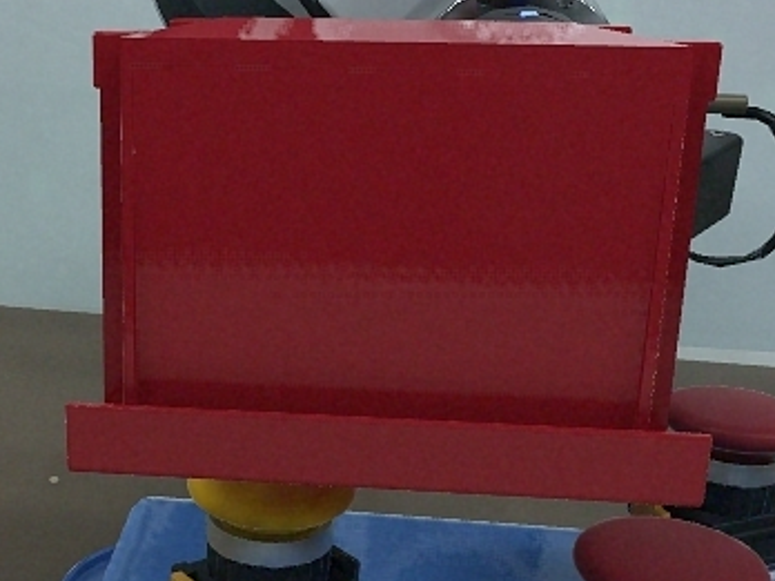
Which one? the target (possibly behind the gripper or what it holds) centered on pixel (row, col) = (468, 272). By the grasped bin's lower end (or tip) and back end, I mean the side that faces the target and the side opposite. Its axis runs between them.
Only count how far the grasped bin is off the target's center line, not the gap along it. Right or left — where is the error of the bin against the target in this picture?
Right

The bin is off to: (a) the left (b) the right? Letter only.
b

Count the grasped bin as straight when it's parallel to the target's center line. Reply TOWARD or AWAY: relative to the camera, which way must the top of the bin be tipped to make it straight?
TOWARD

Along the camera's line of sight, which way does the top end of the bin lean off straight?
Away from the camera
